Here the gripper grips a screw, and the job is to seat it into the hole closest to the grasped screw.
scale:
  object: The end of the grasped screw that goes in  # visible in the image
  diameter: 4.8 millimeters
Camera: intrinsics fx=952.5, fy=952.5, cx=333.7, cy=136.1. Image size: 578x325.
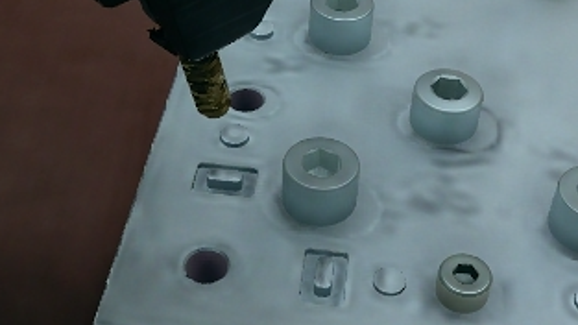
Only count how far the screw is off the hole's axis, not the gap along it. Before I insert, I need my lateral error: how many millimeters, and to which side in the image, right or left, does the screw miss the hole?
2 mm, right

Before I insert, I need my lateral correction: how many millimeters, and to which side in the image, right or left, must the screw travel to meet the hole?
2 mm, left

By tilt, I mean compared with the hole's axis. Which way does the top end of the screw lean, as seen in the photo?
Left

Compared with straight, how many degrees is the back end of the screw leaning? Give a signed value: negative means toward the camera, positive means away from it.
-10°

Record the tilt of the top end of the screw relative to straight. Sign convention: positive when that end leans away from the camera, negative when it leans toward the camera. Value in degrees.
-10°

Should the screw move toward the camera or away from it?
toward
